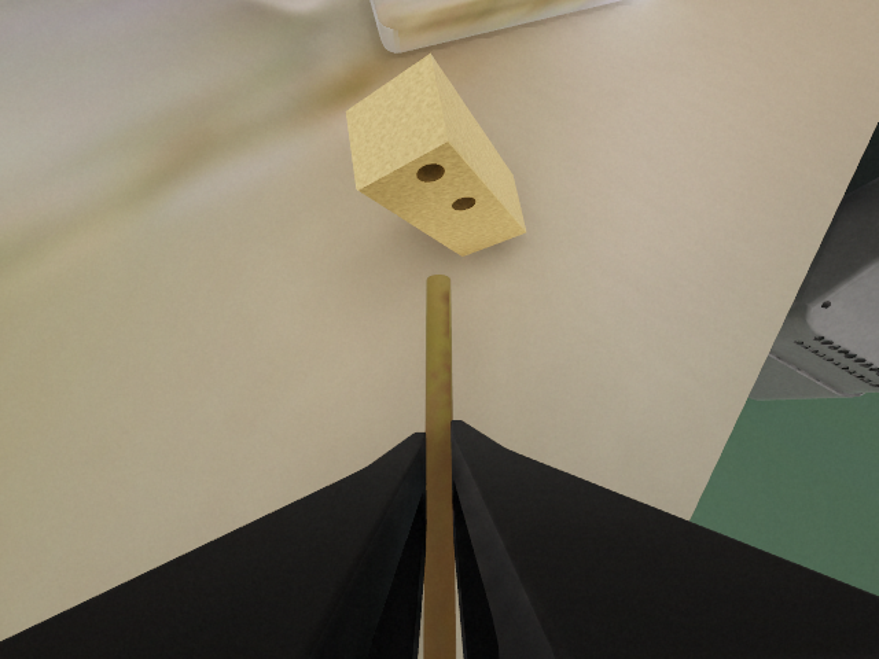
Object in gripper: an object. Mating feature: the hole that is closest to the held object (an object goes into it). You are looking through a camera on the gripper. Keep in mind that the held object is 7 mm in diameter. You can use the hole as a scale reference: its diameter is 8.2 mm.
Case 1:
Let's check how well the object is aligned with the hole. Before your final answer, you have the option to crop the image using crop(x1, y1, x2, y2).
crop(230, 60, 570, 400)
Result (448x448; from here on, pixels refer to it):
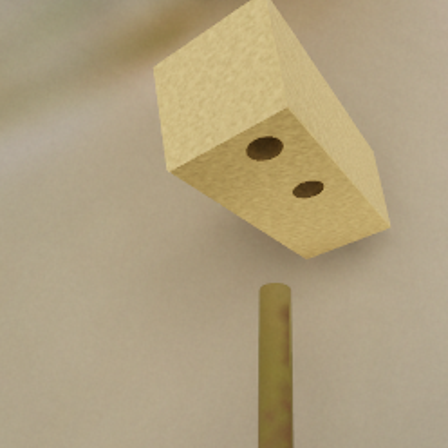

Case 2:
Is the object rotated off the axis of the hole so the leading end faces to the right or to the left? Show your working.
Leading end at (275,289)
30 mm back along its center line: (275,430)
If it were straight, that would be at (300,429)
The difference has a component of 23.5 px to the left
At about 5.04 px/mm, that's 23.5 / 5.04 = 4.7 mm
Its tail end leans asin(4.7 / 30) = 9° that way, so its leading end points to the right
Answer: Right

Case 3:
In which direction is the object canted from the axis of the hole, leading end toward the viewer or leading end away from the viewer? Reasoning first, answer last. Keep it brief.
If it were straight, the object would be seen about 70° from end-on
It's seen about 65° from end-on
Its tail end leans 70 - 65 = 5° toward the viewer, so its leading end points away from the viewer
Answer: Away

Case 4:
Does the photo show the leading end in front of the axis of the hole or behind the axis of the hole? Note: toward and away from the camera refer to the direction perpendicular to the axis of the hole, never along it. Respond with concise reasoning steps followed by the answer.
Leading end at (275,289), hole at (264,149)
Gap along the axis ≈ 29.7 mm
Pushed straight in, it lands at (253,166)
Its miss has a component of 14.4 px away from the viewer
Scale that way ≈ 2.73 px/mm
Offset = 14.4 / 2.73 = 5.3 mm
Answer: Behind

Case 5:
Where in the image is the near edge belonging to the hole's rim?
(262,137)

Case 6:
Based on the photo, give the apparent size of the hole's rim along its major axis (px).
38 px

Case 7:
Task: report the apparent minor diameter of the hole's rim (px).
23 px

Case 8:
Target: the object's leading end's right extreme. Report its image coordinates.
(291,288)

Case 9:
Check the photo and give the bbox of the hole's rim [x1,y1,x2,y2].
[245, 136, 283, 160]

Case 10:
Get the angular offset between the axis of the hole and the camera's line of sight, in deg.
55°

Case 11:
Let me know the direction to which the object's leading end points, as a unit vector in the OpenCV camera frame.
[0.00, -0.95, 0.30]
